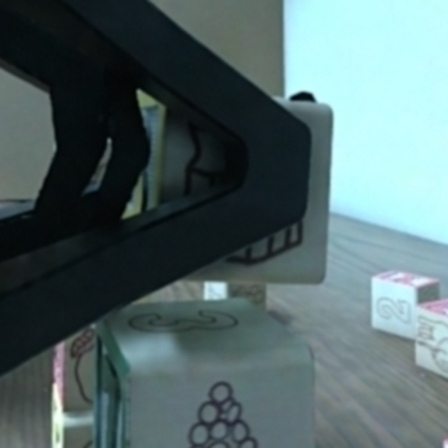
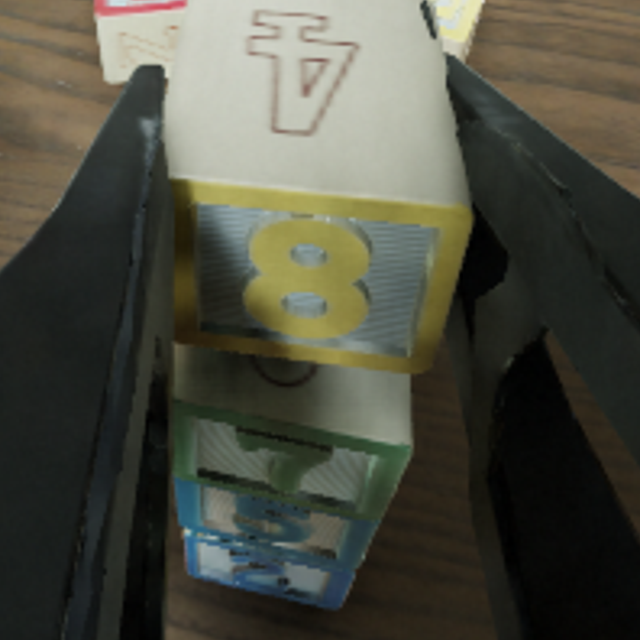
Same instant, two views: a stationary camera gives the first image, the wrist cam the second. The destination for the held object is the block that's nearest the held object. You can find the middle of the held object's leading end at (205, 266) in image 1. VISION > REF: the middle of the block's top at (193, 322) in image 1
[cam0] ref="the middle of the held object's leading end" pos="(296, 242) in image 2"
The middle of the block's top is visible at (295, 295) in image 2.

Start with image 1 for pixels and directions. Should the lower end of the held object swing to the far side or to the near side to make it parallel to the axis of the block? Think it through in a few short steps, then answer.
If it were straight, the held object would be seen about 77° from end-on
It's seen about 80° from end-on
Its top leans 80 - 77 = 3° to the far side, so its lower end points to the near side
=> Far side

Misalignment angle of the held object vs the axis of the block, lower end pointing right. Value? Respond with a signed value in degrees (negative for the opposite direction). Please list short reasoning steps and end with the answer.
Lower end at (205, 266)
20 mm back along its center line: (213, 153)
If it were straight, that would be at (205, 153)
The difference has a component of 7.8 px right
At about 5.59 px/mm, that's 7.8 / 5.59 = 1.4 mm
Its top leans asin(1.4 / 20) = 4° that way, so its lower end points left
=> -4

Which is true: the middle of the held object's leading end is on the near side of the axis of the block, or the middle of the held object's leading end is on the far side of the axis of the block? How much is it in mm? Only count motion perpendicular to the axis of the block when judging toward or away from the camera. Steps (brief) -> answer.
Image 1: lower end at (205, 266), block at (193, 322)
Image 2: lower end at (296, 242), block at (295, 295)
Let g be the gap along the axis, d the offset away from image 1's camera, and s the offset to the right in image 1
s ≈ 2.0 mm
In image 1 it looks 9.3 mm out along the axis: 0.95 g + 0.3 d = 9.3
In image 2 it looks -0.8 mm across the axis (right is positive): -0.96 d + 0.27 s = -0.8
Solving: g = 9.3 mm, d = 1.4 mm
=> 1.4 mm to the far side

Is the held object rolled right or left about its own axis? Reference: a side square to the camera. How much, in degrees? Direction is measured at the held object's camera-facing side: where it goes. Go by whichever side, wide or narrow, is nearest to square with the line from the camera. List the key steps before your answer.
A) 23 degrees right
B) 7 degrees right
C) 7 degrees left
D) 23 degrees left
Across its lower end, its midline runs from (124, 263) to (280, 269)
Square to the camera, that would run from (122, 257) to (291, 276)
So it's rolled about 23° right
=> A

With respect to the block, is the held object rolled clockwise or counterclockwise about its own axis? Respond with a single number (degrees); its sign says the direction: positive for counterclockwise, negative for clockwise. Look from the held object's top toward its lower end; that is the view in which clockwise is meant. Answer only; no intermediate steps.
+3

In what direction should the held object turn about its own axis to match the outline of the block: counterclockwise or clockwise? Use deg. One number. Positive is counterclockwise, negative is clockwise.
-3

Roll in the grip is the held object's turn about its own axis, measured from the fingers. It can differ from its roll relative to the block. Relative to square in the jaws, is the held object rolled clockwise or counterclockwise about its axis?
Clockwise
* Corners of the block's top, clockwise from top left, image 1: (94, 302), (242, 294), (315, 346), (125, 360)
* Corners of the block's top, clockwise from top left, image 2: (207, 177), (405, 209), (411, 450), (164, 398)
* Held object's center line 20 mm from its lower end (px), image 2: (304, 136)
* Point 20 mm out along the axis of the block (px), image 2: (306, 214)
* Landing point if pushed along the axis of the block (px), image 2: (292, 277)
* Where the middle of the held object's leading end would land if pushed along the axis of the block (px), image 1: (204, 320)

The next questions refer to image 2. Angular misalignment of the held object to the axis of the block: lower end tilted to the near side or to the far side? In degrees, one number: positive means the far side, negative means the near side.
-5
